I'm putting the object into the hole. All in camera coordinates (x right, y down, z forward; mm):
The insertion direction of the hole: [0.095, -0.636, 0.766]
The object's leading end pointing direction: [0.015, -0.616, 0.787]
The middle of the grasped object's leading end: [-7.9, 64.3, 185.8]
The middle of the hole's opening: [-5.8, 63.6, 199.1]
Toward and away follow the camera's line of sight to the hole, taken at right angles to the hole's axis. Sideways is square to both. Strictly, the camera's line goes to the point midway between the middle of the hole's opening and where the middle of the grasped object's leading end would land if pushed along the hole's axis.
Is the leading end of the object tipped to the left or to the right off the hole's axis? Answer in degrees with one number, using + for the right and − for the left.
-4
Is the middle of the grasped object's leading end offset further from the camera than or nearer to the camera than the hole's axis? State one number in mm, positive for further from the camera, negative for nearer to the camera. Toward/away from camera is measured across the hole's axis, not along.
-8
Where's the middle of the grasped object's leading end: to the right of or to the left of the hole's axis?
left
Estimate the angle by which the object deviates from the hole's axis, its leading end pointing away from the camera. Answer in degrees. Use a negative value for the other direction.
+2
